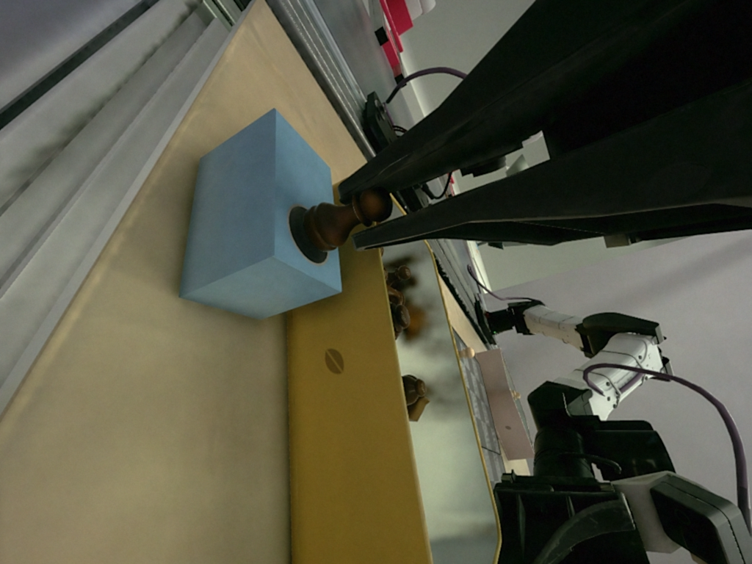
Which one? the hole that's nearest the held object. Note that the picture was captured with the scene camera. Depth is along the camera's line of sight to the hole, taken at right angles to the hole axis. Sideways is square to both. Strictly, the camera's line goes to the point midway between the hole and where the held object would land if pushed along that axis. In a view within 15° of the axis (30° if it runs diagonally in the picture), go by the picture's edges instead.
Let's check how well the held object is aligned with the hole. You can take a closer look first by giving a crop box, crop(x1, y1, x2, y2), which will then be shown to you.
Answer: crop(280, 150, 440, 310)
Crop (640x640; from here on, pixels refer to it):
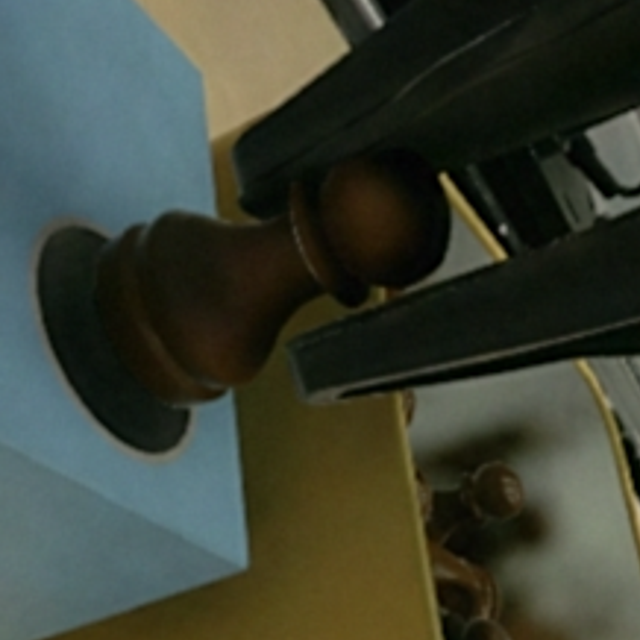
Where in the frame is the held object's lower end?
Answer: [148, 326]
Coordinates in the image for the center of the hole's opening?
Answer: [120, 340]
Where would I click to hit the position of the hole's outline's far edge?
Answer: [171, 317]
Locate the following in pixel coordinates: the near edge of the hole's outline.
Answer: [59, 367]
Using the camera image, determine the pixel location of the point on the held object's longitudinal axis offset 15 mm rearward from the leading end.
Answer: [295, 258]
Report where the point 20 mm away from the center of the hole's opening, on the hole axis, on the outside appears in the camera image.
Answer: [322, 249]
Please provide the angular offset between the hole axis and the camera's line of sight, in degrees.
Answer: 60
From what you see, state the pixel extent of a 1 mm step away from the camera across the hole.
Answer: 5.9
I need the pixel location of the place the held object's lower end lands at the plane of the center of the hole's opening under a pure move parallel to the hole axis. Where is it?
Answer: [132, 333]
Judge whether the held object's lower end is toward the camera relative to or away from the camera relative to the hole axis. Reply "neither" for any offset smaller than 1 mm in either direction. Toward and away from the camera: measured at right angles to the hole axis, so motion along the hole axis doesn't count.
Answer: away
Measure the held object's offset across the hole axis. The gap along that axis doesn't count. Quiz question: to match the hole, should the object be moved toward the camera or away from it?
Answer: Toward it
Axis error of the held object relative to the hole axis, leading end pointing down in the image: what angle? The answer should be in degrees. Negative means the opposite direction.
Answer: 1
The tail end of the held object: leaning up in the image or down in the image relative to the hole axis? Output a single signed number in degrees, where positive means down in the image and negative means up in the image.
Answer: -1
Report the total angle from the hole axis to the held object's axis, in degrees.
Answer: 1
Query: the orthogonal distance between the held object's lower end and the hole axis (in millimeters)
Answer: 2
